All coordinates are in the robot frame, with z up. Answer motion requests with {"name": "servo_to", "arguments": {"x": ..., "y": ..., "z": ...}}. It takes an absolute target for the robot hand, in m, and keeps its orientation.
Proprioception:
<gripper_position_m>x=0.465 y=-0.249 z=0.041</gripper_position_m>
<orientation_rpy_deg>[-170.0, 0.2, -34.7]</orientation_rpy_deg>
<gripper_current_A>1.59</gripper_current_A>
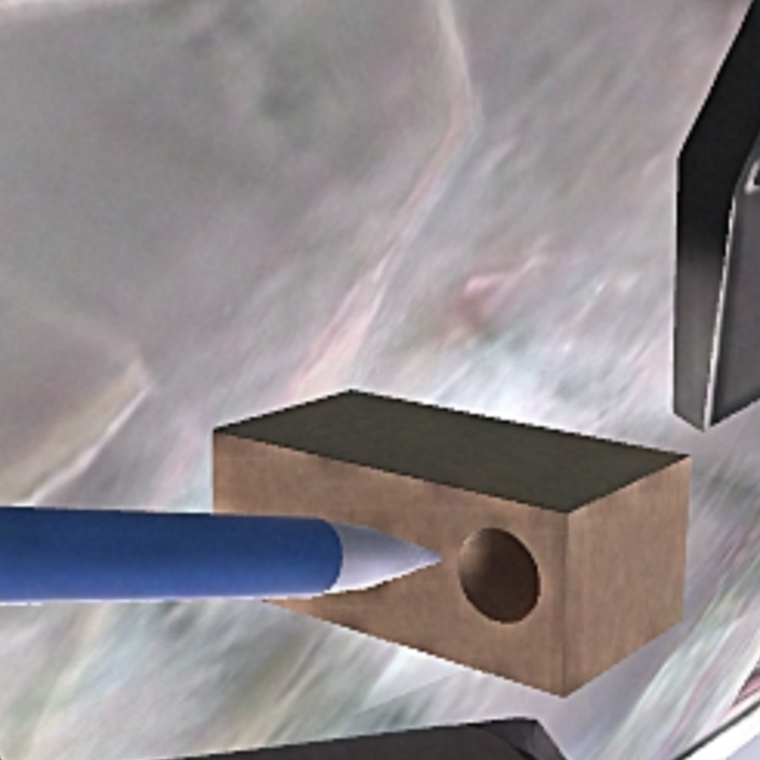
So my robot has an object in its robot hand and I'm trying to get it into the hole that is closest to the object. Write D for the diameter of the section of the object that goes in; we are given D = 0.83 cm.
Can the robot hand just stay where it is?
{"name": "servo_to", "arguments": {"x": 0.465, "y": -0.249, "z": 0.041}}
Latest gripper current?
1.59 A
